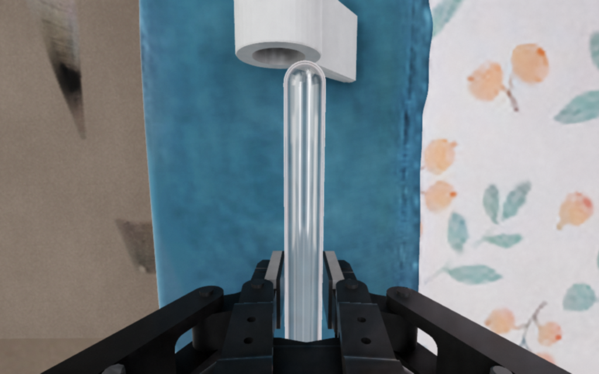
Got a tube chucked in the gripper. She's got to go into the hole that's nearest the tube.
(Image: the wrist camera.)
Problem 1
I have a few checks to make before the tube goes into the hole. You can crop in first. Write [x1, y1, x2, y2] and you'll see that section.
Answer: [190, 30, 430, 270]
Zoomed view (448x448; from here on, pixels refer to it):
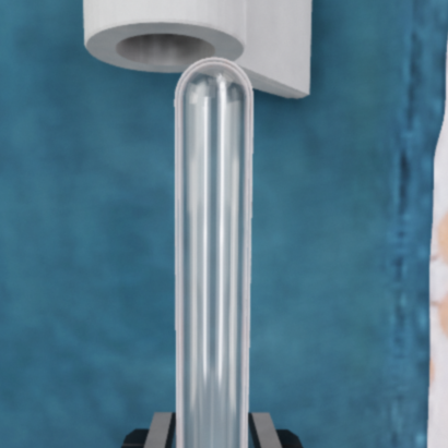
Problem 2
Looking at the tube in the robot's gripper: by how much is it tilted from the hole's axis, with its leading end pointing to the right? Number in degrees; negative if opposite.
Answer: 0
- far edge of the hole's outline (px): x=167, y=65
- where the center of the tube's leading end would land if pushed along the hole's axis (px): x=214, y=52
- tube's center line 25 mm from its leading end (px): x=213, y=162
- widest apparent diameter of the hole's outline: 100 px
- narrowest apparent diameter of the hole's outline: 32 px
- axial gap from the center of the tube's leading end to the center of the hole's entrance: 1.4 mm
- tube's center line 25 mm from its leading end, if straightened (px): x=213, y=162
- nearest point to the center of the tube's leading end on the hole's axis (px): x=165, y=57
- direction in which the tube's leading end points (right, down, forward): [0.00, -0.99, -0.16]
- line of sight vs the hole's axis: 73°
